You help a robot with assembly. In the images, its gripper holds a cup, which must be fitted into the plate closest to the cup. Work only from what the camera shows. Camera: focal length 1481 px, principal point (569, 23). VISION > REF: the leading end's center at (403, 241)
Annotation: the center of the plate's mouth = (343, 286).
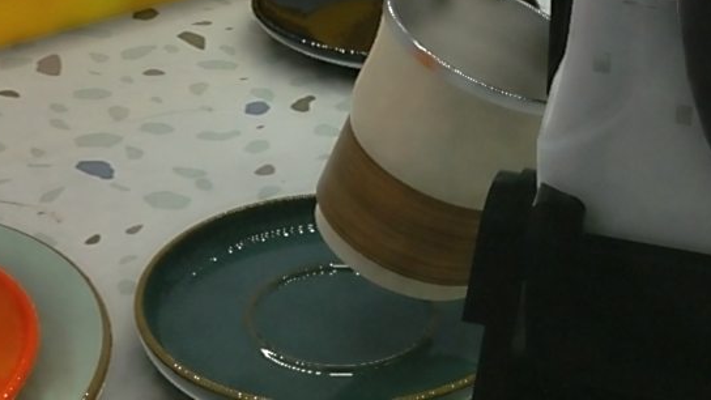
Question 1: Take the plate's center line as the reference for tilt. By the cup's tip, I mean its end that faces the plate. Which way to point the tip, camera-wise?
Toward the camera.
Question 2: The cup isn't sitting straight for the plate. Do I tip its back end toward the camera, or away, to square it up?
Away
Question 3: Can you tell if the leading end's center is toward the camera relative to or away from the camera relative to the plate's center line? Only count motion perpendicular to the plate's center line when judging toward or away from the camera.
Toward
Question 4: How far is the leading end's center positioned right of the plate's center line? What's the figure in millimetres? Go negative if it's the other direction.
20.0
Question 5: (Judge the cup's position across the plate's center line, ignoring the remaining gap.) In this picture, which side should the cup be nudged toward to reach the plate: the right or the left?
It should be nudged toward the left.
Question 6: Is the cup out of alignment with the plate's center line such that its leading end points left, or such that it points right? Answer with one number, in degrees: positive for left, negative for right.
19
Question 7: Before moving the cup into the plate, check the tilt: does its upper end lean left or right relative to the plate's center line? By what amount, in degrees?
Right, 19°
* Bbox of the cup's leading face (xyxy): [314, 184, 489, 303]
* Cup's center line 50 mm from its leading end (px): (458, 121)
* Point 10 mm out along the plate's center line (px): (344, 262)
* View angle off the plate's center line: 59°
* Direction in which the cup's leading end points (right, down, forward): [-0.41, 0.84, 0.36]
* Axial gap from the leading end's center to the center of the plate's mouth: 22.4 mm
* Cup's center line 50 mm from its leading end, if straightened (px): (408, 108)
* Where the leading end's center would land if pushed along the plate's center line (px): (400, 297)
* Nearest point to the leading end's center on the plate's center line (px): (344, 230)
